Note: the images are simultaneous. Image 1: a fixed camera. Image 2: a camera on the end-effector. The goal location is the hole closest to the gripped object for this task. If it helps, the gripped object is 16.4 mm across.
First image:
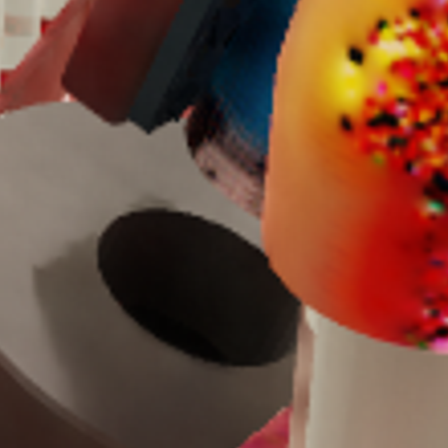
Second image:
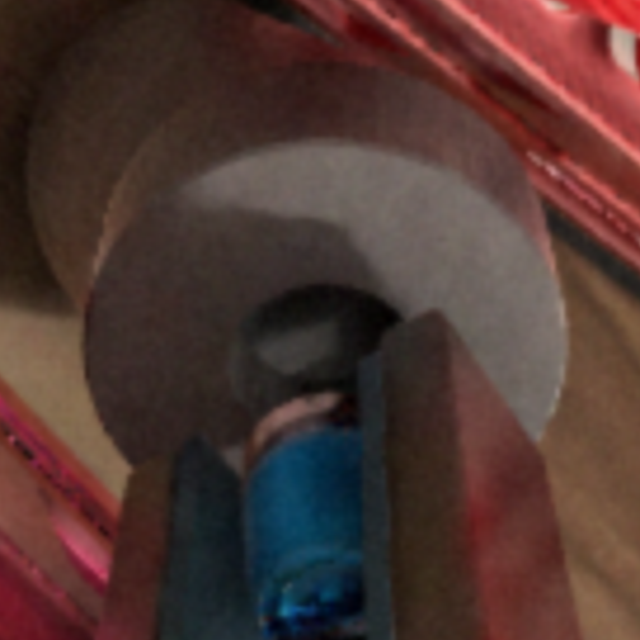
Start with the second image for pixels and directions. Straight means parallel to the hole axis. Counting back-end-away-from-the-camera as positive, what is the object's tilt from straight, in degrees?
3 degrees

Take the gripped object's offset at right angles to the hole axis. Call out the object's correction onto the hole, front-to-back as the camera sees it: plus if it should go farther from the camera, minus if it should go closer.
-2 mm

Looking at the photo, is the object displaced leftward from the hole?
No
